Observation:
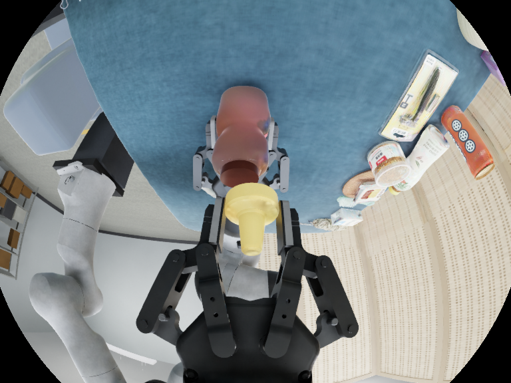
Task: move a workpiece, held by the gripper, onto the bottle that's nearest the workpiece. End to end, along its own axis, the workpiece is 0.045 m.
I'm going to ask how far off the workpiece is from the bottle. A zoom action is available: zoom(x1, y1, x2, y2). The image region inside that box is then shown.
zoom(170, 140, 380, 350)
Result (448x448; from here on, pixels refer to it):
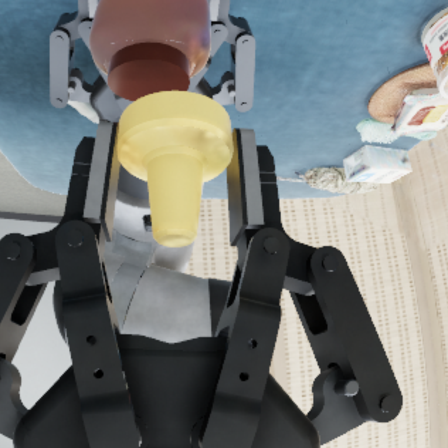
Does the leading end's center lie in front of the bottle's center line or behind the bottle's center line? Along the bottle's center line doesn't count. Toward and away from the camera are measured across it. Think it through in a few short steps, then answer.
Leading end at (175, 127), bottle at (148, 83)
Gap along the axis ≈ 28.6 mm
Pushed straight on, it lands at (175, 64)
Its miss has a component of 20.3 px toward the viewer
Scale that way ≈ 1.31 px/mm
Offset = 20.3 / 1.31 = 15.5 mm
Answer: in front
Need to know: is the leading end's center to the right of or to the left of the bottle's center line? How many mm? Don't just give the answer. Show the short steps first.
Leading end at (175, 127), bottle at (148, 83)
Gap along the axis ≈ 28.6 mm
Pushed straight on, it lands at (175, 64)
Its miss has a component of 26.2 px to the right
Scale that way ≈ 2.35 px/mm
Offset = 26.2 / 2.35 = 11.1 mm
Answer: 11.1 mm right
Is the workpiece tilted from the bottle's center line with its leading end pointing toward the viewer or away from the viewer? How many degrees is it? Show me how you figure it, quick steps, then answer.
If it were straight, the workpiece would be seen about 64° from end-on
It's seen about 54° from end-on
Its tail end leans 64 - 54 = 10° toward the viewer, so its leading end points away from the viewer
Answer: 10 degrees away
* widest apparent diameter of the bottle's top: 82 px
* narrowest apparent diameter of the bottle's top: 44 px
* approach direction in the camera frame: [-0.01, -0.88, 0.48]
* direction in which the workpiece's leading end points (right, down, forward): [0.00, -0.78, 0.63]
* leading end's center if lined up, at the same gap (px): (146, 143)
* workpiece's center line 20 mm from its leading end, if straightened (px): (175, 178)
